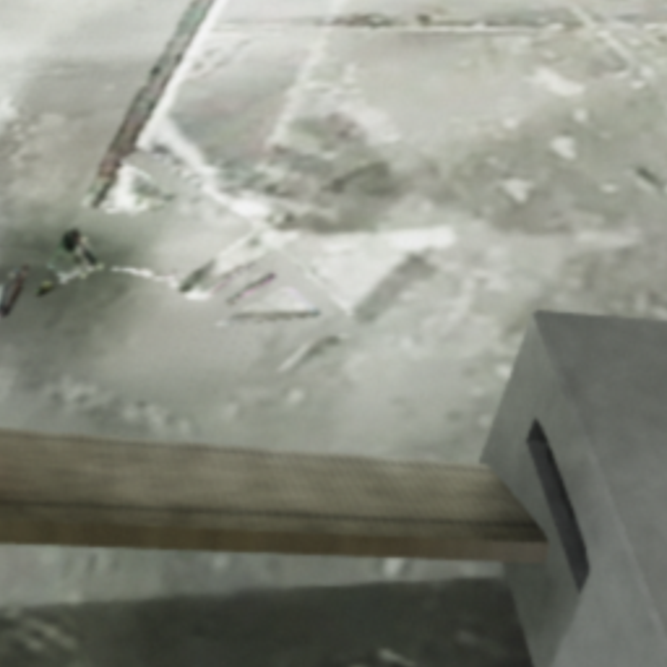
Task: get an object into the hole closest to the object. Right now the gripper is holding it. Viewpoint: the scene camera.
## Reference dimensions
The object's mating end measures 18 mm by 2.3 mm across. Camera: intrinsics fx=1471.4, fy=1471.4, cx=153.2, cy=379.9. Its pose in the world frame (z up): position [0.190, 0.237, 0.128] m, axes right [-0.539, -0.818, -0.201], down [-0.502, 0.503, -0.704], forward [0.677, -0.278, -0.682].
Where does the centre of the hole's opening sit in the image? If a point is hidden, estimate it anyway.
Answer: [557, 498]
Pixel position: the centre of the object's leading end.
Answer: [513, 508]
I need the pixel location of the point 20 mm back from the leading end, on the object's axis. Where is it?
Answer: [286, 494]
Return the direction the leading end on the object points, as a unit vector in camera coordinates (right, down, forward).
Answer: [0.99, 0.07, 0.12]
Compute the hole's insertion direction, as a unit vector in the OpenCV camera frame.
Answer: [0.99, 0.07, 0.11]
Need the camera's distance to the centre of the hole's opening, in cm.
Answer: 13.4 cm
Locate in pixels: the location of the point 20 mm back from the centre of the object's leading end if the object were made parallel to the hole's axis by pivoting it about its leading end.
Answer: [285, 492]
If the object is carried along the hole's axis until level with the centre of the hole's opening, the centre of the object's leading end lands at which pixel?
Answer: [563, 511]
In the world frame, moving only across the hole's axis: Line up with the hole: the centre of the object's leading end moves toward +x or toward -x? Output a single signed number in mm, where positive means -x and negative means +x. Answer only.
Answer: -1.7
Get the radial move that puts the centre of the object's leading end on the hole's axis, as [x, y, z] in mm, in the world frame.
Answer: [1.7, -0.9, -0.4]
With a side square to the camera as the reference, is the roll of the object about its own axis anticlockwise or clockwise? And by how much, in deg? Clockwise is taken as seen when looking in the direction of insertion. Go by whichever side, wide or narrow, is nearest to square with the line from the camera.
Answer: 22.2° clockwise
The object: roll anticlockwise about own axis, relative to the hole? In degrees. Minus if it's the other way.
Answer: +21.0
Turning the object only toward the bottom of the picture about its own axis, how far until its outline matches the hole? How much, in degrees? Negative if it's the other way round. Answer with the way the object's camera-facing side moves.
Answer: +21.0
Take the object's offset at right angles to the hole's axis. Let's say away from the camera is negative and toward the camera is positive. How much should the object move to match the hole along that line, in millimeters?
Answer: -1.6 mm
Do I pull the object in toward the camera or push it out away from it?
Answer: Push it out away from the camera, 1.6 mm.
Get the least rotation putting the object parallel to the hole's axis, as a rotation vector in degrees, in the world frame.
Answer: [0, 1, -1]
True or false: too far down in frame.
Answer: True
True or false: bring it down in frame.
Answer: False
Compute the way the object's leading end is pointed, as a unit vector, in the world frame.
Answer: [-0.49, -0.81, -0.33]
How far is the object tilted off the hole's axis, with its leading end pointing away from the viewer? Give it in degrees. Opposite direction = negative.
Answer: +1.0
